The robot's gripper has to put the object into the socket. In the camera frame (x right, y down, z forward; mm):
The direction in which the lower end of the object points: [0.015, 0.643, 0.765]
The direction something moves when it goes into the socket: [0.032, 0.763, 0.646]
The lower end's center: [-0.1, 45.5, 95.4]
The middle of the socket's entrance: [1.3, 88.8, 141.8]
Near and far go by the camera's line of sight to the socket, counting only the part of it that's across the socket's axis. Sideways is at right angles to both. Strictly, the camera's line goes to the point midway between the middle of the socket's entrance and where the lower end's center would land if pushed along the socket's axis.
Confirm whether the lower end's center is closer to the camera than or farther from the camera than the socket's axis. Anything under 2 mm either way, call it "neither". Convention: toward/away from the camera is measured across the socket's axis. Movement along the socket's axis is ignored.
Closer
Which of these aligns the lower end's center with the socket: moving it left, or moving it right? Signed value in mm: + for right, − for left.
0.0
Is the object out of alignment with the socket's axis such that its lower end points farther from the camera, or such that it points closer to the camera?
Farther
